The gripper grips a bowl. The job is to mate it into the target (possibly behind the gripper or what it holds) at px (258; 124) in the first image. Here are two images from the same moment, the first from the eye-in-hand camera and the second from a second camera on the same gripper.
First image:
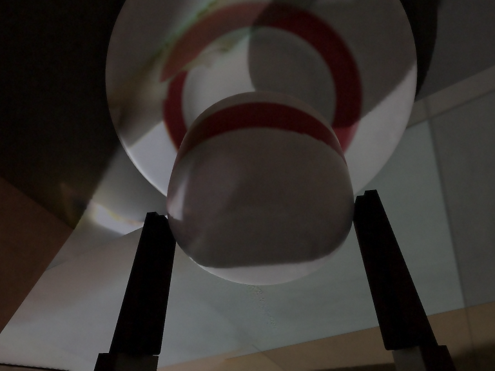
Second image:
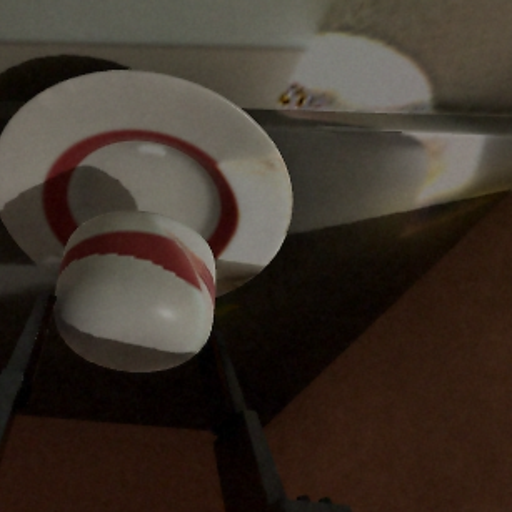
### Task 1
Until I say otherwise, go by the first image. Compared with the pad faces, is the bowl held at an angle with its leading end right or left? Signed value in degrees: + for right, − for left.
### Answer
0
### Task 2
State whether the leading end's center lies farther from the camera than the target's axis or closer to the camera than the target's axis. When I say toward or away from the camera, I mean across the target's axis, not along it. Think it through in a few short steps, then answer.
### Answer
The first image: leading end at [259, 167], target at [258, 124]
The second image: leading end at [140, 266], target at [140, 230]
Let g be the gap along the axis, d the offset away from the first image's camera, and s the offset to the right in the first image
s ≈ 0.0 mm
In the first image it looks 21.1 mm out along the axis: 0.42 g + 0.91 d = 21.1
In the second image it looks 18.3 mm out along the axis: 0.71 g - 0.67 d - 0.22 s = 18.3
Solving: g = 33.2 mm, d = 7.9 mm
Answer: farther
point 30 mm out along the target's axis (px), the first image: [259, 151]
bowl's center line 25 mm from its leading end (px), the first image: [258, 201]
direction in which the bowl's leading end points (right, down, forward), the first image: [0.04, -0.62, 0.78]
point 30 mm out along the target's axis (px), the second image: [134, 269]
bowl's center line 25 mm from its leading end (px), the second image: [135, 306]
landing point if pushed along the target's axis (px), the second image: [146, 222]
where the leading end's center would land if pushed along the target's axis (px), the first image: [258, 136]
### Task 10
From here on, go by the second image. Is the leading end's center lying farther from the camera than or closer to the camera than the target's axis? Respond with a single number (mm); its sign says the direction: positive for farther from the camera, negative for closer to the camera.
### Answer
-7.3
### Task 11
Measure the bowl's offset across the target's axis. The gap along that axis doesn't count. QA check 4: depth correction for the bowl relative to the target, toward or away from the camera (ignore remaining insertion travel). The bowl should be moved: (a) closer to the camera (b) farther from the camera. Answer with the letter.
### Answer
b
